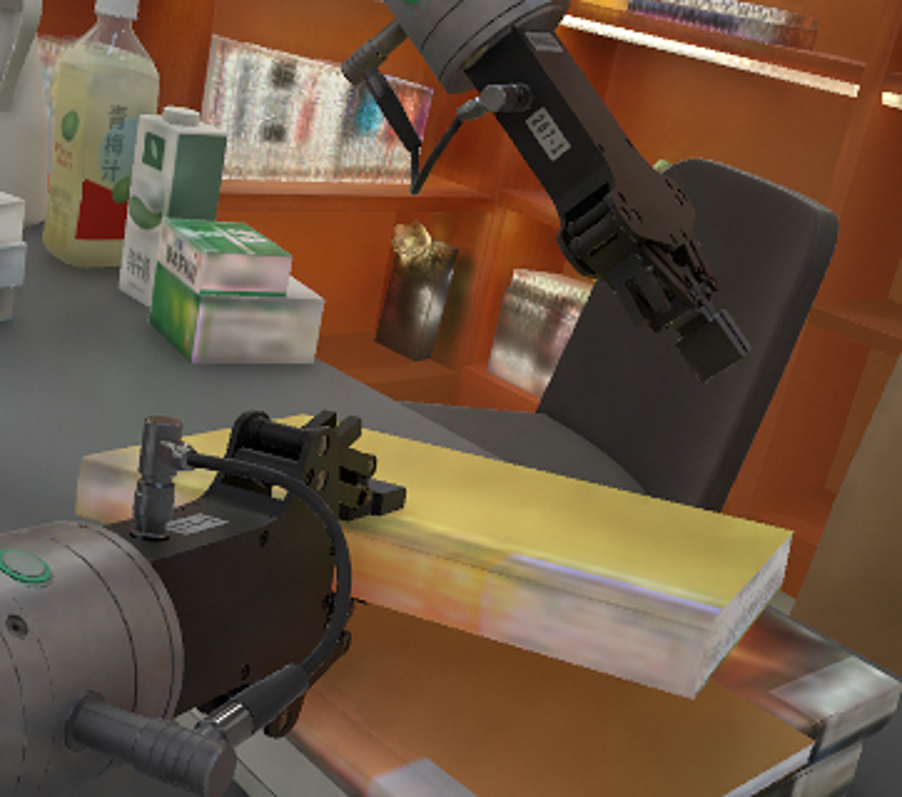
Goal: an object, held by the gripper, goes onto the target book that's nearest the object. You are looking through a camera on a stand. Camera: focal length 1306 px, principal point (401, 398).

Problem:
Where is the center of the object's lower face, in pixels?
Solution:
(447, 552)
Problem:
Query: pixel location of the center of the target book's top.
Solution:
(438, 639)
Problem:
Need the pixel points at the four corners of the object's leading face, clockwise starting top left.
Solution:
(75, 516), (296, 460), (783, 584), (692, 701)
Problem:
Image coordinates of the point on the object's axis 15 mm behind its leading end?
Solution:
(454, 511)
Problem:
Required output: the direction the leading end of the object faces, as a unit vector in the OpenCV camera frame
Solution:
[-0.15, 0.98, 0.16]
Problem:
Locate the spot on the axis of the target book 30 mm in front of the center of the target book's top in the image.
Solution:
(455, 563)
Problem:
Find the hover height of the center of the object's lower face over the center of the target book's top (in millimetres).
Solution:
26.8 mm
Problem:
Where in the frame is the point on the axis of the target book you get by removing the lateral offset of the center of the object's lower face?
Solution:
(453, 571)
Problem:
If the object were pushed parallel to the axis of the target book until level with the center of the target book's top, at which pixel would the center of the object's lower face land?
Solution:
(432, 618)
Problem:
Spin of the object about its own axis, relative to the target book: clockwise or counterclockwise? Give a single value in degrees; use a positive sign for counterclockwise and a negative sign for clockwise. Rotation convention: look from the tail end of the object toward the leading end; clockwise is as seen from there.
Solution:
+18.8
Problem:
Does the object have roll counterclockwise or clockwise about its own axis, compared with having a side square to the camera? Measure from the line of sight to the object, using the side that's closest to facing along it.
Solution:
clockwise
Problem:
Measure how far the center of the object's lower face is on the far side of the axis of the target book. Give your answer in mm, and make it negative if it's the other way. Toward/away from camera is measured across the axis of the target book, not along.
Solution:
+14.0
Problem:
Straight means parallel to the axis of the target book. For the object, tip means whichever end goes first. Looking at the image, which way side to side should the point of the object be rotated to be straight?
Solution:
Left
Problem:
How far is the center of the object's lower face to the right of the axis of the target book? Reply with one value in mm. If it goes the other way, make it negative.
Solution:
-3.5
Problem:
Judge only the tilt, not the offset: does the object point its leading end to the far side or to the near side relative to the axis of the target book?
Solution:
near side
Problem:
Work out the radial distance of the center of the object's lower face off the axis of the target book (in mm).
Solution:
14.5 mm
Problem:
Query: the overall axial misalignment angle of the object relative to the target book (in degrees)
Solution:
10.1 degrees
